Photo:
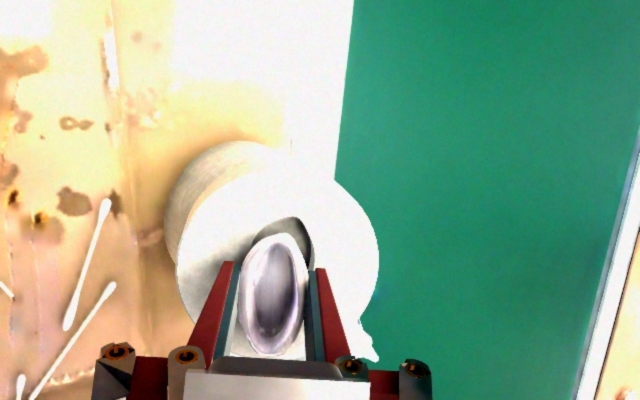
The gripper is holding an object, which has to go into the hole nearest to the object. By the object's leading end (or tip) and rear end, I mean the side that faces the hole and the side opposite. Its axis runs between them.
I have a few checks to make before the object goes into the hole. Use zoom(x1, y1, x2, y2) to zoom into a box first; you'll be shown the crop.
zoom(150, 120, 380, 350)
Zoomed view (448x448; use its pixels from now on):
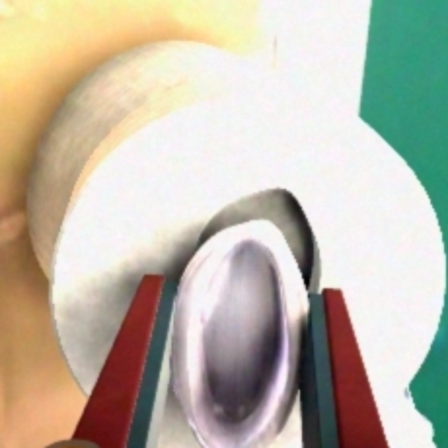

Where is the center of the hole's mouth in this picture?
(254, 291)

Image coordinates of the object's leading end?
(239, 323)

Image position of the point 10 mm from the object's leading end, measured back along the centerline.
(239, 336)

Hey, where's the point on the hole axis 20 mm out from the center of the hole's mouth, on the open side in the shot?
(263, 326)

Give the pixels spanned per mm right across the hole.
4.5

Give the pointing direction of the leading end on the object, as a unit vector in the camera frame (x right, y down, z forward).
[-0.08, -0.11, 0.99]

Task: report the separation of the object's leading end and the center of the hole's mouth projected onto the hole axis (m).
0.0046

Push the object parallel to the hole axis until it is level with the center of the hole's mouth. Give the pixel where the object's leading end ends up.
(238, 315)

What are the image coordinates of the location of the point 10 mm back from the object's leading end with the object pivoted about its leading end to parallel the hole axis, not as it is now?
(243, 341)

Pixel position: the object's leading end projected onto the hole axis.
(256, 299)

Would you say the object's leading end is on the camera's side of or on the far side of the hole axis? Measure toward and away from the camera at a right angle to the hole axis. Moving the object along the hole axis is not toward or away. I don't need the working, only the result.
far side

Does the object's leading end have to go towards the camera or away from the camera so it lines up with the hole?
towards

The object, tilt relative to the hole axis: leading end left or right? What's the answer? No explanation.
right

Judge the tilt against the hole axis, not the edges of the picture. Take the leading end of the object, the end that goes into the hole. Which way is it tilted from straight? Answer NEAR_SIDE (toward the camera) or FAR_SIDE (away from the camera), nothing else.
FAR_SIDE

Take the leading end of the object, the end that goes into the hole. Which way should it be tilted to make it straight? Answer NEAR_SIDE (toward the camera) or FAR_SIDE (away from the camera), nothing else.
NEAR_SIDE

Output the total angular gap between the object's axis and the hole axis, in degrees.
8
